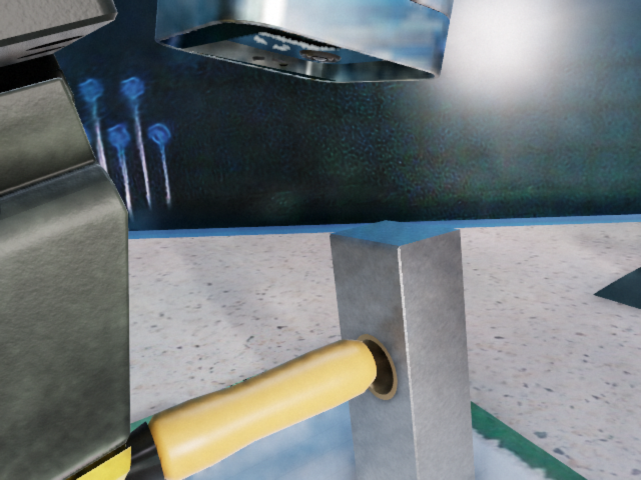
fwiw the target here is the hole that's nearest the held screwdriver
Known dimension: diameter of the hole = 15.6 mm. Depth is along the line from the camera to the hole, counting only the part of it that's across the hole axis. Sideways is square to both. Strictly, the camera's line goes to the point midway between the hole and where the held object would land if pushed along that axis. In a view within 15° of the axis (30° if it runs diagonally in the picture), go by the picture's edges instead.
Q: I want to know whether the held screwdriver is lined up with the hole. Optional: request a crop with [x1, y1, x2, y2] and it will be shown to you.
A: [160, 200, 440, 480]
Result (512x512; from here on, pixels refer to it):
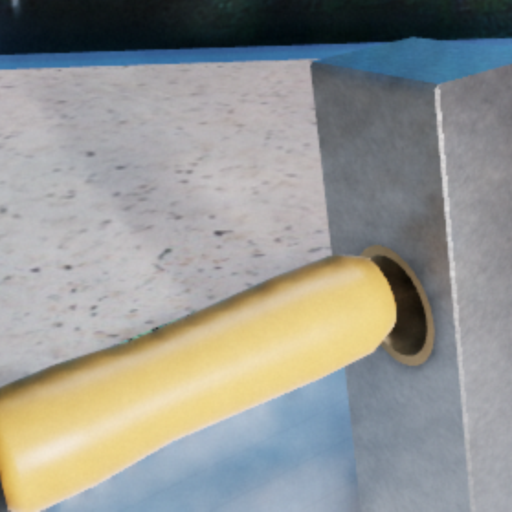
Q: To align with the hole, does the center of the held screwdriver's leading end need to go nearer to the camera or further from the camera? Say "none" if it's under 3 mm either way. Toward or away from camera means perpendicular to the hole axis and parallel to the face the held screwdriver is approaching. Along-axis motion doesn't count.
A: further
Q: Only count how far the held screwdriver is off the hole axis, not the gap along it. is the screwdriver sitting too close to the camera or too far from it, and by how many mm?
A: too close to the camera, 6.2 mm
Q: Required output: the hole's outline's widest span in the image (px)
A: 107
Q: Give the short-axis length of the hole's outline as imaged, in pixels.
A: 55
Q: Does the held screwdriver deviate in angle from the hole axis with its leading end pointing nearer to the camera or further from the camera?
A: nearer
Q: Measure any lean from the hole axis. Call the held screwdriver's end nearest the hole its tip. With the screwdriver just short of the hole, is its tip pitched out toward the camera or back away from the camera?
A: Out toward the camera
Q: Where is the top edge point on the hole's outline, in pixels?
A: [372, 256]
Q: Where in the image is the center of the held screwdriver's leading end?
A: [377, 291]
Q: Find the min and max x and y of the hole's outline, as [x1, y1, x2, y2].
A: [361, 255, 427, 355]
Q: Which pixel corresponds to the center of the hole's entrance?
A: [392, 305]
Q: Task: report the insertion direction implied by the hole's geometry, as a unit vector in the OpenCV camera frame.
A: [0.84, -0.20, 0.51]
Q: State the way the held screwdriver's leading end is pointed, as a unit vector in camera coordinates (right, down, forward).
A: [0.85, -0.24, 0.47]
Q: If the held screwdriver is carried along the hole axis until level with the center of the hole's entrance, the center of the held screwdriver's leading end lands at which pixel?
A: [406, 279]
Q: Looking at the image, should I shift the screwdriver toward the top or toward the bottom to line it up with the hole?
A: Shift it toward the bottom of the image.
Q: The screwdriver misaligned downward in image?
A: No
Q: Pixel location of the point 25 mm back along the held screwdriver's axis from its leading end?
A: [222, 359]
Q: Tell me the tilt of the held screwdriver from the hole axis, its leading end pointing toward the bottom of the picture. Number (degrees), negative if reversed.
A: -1
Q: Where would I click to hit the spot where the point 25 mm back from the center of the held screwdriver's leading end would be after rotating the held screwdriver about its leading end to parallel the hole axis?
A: [224, 354]
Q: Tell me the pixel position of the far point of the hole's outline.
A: [368, 314]
